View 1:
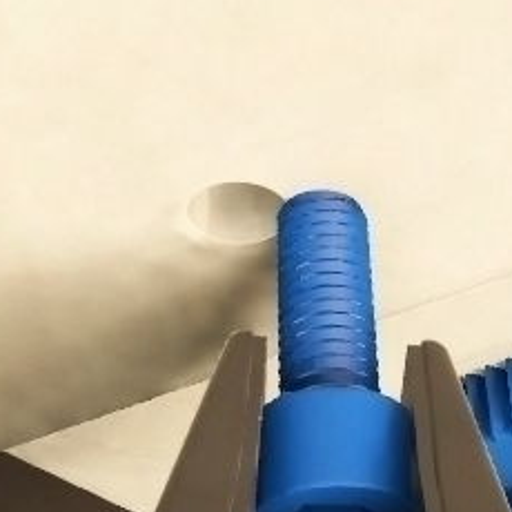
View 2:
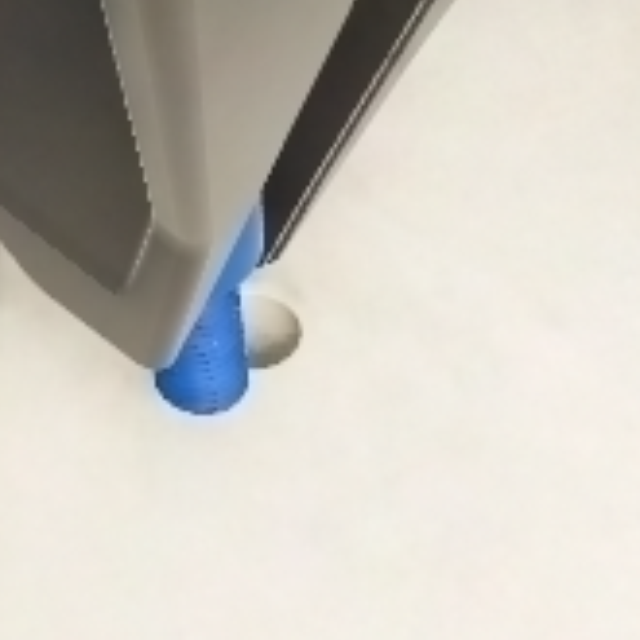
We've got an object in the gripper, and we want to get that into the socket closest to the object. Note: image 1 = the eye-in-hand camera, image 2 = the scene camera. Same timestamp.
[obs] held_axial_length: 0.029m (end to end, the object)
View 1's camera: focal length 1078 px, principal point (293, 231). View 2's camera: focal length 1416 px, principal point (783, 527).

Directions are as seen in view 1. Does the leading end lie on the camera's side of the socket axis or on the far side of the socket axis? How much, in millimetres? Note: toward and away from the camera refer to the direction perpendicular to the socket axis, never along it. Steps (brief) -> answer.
View 1: leading end at (322, 218), socket at (238, 215)
View 2: leading end at (202, 381), socket at (251, 330)
Let g be the gap along the axis, d the offset away from view 1's camera, and s the offset to the right in view 1
s ≈ 7.5 mm
In view 1 it looks 0.1 mm out along the axis: 0.8 g + 0.6 d - 0.03 s = 0.1
In view 2 it looks -4.8 mm across the axis (right is positive): -0.77 d - 0.63 s = -4.8
Solving: g = 0.3 mm, d = 0.1 mm
Answer: 0.1 mm to the far side
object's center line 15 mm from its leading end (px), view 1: (328, 363)
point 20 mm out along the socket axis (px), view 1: (232, 418)
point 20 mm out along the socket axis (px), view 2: (235, 188)
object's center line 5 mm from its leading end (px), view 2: (197, 350)
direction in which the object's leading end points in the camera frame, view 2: [-0.26, 0.47, 0.84]
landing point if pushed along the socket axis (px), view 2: (202, 382)
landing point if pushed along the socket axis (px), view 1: (322, 215)
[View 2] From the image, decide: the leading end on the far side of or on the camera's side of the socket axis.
camera's side
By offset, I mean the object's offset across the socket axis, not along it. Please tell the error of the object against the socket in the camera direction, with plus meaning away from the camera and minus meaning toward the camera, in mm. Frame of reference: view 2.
-5.6 mm
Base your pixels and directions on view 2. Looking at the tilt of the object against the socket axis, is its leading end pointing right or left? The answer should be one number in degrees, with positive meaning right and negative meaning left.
-1
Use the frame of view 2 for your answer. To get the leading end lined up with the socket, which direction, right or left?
right
